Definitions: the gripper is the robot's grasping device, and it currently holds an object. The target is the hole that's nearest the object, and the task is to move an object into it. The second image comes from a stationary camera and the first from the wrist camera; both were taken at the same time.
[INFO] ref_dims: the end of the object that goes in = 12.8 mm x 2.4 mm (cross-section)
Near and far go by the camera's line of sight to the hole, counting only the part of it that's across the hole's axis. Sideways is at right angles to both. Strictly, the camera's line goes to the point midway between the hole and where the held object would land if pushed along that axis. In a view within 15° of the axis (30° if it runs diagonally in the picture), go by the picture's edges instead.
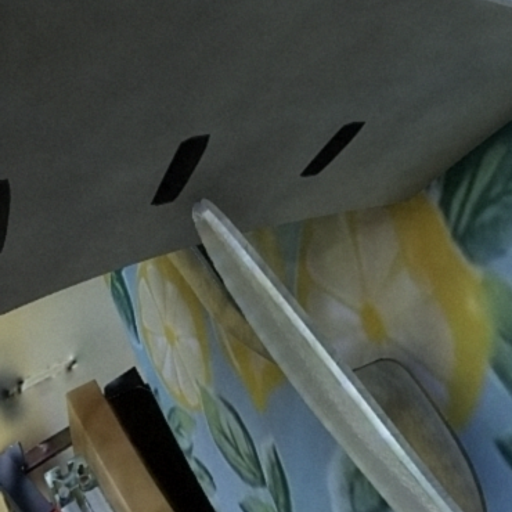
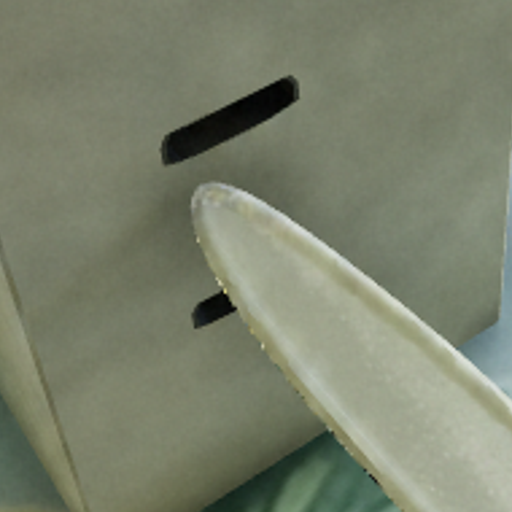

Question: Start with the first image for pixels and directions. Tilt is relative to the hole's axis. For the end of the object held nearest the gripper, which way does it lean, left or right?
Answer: right
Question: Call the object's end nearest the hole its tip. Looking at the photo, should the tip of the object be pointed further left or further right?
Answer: It should be pointed further right.
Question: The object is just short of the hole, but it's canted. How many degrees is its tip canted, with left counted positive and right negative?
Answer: +13.7°
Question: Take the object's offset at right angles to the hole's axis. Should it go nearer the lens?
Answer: Yes
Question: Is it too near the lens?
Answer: No
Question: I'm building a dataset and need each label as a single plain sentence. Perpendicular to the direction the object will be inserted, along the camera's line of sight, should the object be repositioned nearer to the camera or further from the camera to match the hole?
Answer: It should be repositioned nearer to the camera.
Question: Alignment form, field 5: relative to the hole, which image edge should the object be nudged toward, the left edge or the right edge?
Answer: Left edge
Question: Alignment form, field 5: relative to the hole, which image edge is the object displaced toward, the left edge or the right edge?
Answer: Right edge
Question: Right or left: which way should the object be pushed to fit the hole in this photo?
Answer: It should be pushed to the left.
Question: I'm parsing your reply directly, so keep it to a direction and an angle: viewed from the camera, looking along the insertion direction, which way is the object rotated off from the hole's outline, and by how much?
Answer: counterclockwise 8.4°
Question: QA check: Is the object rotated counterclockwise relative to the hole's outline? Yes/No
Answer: Yes
